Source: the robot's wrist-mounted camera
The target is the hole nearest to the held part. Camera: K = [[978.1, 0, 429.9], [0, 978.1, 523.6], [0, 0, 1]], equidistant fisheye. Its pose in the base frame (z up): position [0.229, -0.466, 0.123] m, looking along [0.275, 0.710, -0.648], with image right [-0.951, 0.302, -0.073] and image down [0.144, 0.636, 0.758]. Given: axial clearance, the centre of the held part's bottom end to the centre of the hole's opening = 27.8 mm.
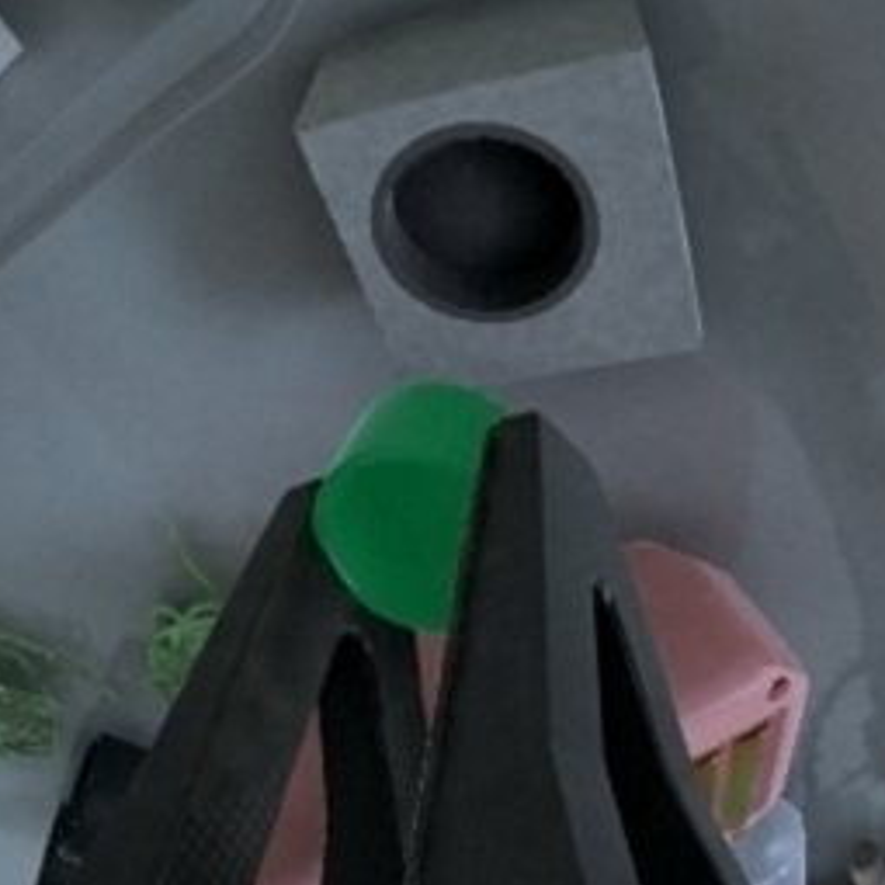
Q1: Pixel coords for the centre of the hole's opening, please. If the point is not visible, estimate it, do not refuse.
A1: (484, 229)
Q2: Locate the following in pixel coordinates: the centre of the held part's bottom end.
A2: (449, 474)
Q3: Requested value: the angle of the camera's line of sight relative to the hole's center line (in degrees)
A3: 32°
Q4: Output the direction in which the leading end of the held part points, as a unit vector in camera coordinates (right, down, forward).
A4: [0.26, -0.61, 0.75]
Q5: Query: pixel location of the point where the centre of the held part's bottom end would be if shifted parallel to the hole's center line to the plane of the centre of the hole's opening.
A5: (462, 309)
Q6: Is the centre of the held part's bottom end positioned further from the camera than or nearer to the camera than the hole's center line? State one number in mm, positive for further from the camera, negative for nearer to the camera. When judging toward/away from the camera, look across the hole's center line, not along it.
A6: +11.8
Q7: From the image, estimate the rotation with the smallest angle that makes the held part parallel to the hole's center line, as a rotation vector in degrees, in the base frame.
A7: [-13, -7, 0]
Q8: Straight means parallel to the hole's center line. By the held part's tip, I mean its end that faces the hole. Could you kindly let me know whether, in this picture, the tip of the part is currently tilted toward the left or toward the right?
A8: The tip is tilted toward the right.
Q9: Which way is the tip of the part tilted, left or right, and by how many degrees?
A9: Right, 11 degrees
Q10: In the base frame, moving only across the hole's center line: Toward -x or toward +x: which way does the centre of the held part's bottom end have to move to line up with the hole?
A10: -x
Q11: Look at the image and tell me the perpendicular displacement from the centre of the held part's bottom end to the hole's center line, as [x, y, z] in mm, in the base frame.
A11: [-5.7, -10.5, 0.0]
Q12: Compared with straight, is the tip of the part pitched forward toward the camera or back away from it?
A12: The tip is pitched back away from the camera.
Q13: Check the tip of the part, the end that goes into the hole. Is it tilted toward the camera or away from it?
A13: Away from it
